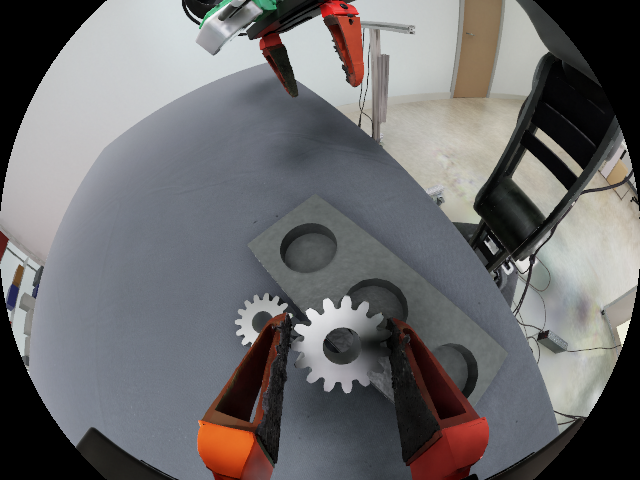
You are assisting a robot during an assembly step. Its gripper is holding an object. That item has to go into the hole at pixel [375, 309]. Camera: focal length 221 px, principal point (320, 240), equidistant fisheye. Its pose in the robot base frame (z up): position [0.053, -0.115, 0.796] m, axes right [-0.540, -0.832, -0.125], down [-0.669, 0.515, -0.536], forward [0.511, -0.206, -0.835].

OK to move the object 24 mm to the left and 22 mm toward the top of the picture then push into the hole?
Not yet. That move goes the wrong way. Swing the object's upper end 6° to the left and 14° toward the top of the picture, pivoting on its bottom. Move the object 24 mm to the right and 22 mm toward the top of the picture. Then push it straight in.
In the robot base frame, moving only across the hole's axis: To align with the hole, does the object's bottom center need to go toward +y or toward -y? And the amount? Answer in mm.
32 mm -y
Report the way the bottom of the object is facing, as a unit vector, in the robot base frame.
[0.26, -0.05, -0.96]
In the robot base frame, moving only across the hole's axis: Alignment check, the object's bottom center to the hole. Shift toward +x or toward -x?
+x
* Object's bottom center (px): (338, 338)
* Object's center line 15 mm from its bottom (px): (340, 342)
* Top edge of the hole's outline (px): (372, 278)
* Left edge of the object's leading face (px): (297, 339)
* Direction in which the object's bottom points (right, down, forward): [0.02, 0.32, 0.95]
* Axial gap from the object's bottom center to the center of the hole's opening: 27 mm
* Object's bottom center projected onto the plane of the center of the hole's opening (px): (340, 343)
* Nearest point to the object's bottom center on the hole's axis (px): (380, 297)
